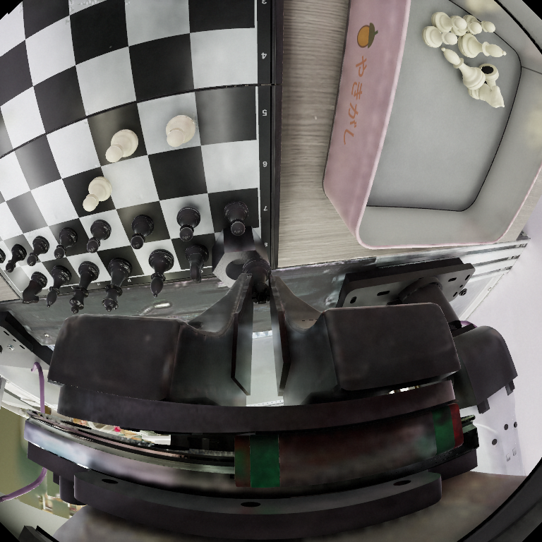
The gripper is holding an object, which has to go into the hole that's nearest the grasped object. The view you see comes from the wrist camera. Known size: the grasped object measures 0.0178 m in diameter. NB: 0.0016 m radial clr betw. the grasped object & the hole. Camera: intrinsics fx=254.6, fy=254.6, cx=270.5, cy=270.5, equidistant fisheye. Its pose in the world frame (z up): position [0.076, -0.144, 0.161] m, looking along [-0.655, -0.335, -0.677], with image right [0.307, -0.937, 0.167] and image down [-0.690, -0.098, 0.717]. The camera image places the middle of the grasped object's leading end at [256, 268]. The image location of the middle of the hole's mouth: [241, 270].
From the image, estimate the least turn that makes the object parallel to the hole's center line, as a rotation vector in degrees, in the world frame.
[4, -10, 0]
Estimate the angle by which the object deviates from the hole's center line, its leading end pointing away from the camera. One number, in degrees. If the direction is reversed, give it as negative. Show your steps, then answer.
Leading end at [256, 268]
20 mm back along its center line: [260, 288]
If it were straight, that would be at [260, 293]
The difference has a component of 4.1 px towards the camera
At about 1.1 px/mm, that's 4.1 / 1.1 = 3.7 mm
Its back end leans asin(3.7 / 20) = 11° that way, so its leading end points away from the camera
=> 11
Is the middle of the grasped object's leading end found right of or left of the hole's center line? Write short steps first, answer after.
Leading end at [256, 268], hole at [241, 270]
Gap along the axis ≈ 6.9 mm
Pushed straight in, it lands at [255, 260]
Its miss has a component of 15.1 px right
Scale that way ≈ 1.52 px/mm
Offset = 15.1 / 1.52 = 9.9 mm
=> right
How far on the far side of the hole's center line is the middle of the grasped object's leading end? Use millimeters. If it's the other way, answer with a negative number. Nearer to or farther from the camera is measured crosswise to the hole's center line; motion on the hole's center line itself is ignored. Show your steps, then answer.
Leading end at [256, 268], hole at [241, 270]
Gap along the axis ≈ 6.9 mm
Pushed straight in, it lands at [255, 260]
Its miss has a component of 7.2 px towards the camera
Scale that way ≈ 1.07 px/mm
Offset = 7.2 / 1.07 = 6.7 mm
=> -6.7
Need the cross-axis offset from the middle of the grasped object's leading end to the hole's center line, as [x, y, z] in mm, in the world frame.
[-9.7, 6.9, 0.0]
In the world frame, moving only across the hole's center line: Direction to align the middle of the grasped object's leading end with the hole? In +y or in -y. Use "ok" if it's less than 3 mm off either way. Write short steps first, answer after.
Move right ≈ -9.9 mm, along [0.35, -0.94, 0.00]
Move away from the camera ≈ 6.7 mm, along [-0.94, -0.35, 0.00]
y: -9.9 × -0.94 + 6.7 × -0.35 = 7.0 mm
=> +y
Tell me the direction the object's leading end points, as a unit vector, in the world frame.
[-0.17, -0.07, -0.98]
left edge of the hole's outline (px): [225, 272]
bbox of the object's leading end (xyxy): [242, 256, 270, 279]
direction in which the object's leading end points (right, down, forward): [-0.15, -0.58, 0.80]
